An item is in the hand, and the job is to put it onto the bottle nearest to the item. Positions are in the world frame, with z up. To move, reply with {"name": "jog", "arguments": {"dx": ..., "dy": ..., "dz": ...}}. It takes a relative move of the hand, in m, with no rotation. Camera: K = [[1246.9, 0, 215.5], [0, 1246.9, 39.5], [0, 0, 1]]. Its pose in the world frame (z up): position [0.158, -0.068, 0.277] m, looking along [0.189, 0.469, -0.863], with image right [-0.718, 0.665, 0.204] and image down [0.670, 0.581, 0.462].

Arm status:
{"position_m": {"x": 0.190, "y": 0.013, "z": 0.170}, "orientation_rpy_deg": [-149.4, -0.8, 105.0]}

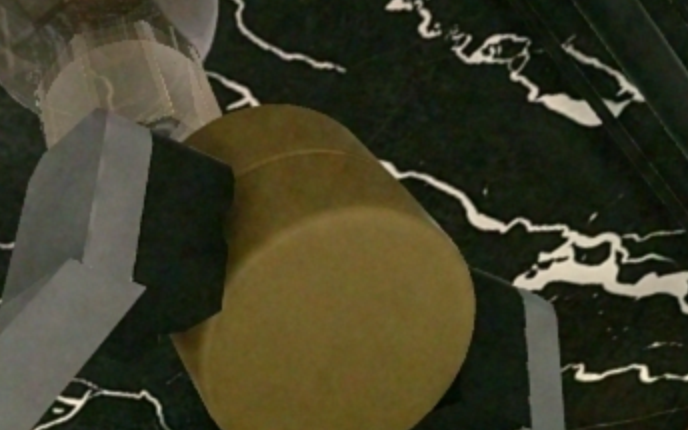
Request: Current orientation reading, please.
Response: [-149.4, -0.8, 105.0]
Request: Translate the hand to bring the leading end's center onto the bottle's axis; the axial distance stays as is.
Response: {"name": "jog", "arguments": {"dx": 0.010, "dy": -0.005, "dz": 0.000}}
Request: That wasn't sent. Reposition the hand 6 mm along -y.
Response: {"name": "jog", "arguments": {"dx": 0.000, "dy": -0.006, "dz": 0.000}}
